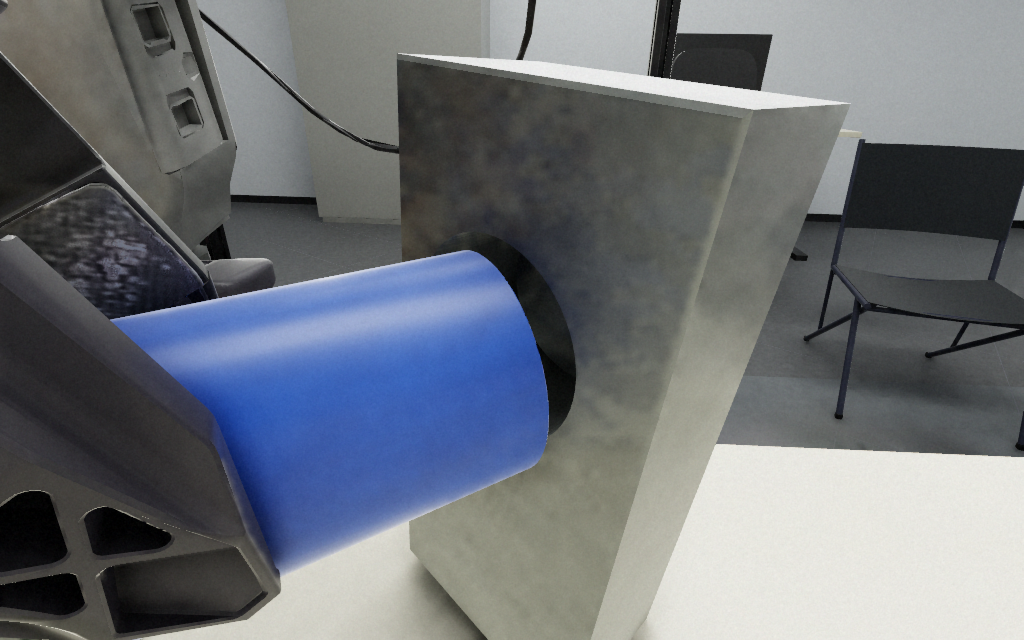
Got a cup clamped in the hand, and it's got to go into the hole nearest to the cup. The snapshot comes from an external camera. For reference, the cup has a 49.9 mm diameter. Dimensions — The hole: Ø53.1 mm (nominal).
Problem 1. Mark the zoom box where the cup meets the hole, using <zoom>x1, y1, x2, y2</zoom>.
<zoom>240, 50, 830, 640</zoom>
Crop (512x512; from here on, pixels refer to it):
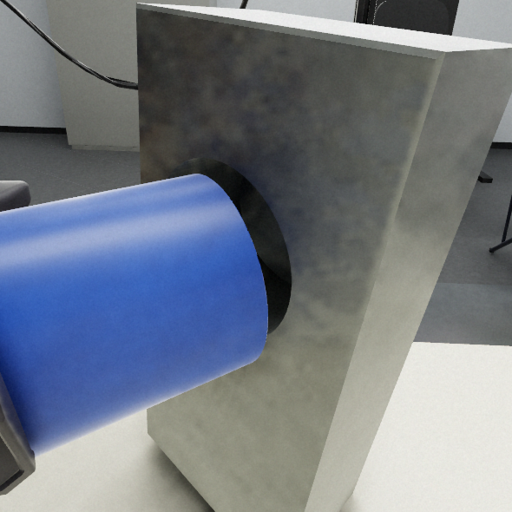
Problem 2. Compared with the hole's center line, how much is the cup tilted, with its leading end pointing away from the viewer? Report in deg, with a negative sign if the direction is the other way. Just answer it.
-14
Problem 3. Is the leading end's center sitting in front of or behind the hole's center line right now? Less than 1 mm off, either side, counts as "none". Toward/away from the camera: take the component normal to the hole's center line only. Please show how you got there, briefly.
Leading end at (214, 269), hole at (216, 252)
Gap along the axis ≈ 6.8 mm
Pushed straight in, it lands at (233, 260)
Its miss has a component of 12.4 px toward the viewer
Scale that way ≈ 2.22 px/mm
Offset = 12.4 / 2.22 = 5.6 mm
Final answer: in front
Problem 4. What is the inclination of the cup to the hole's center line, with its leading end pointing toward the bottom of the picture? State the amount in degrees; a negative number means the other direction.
7
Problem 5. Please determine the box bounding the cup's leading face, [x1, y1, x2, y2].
[176, 173, 268, 362]
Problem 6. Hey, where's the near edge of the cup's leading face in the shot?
(255, 248)
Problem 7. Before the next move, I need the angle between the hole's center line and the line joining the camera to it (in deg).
53
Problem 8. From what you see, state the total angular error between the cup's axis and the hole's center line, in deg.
15
